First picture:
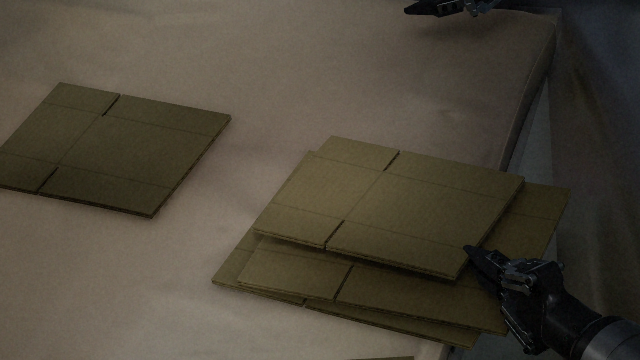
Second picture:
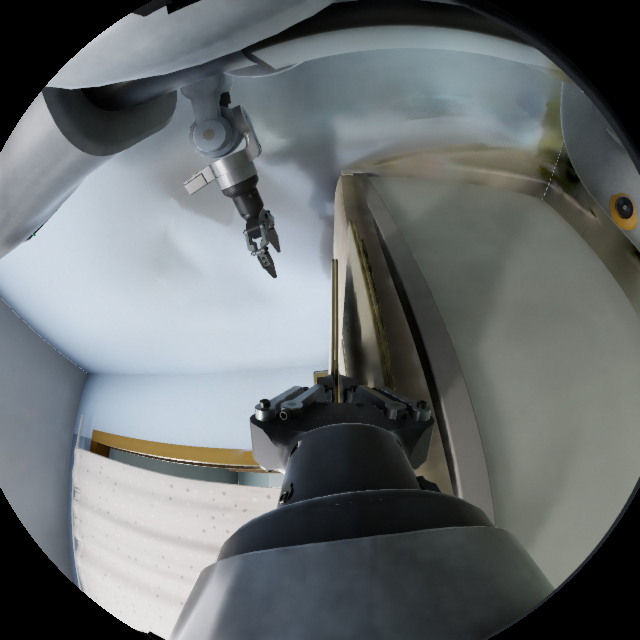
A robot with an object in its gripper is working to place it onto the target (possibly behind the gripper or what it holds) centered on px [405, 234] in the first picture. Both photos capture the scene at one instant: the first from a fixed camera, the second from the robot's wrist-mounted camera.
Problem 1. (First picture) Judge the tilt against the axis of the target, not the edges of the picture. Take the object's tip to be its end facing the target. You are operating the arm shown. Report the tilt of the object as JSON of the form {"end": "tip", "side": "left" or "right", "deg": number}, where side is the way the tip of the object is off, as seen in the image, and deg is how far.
{"end": "tip", "side": "left", "deg": 4.3}
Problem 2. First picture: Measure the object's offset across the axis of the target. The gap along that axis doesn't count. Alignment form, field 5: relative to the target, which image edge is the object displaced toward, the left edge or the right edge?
Left edge
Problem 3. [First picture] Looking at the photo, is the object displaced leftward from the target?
Yes
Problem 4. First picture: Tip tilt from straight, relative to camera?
5.1° toward the camera.
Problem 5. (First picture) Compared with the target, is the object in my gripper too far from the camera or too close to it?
It's too far from the camera.
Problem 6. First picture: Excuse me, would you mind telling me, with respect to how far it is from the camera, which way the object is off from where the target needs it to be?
Too far from the camera
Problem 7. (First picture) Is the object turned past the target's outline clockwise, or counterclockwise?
clockwise
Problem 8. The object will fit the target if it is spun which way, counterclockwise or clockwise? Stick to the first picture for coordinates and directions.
counterclockwise
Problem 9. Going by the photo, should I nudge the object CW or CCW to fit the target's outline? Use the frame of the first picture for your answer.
Nudge it 3.4° CCW.
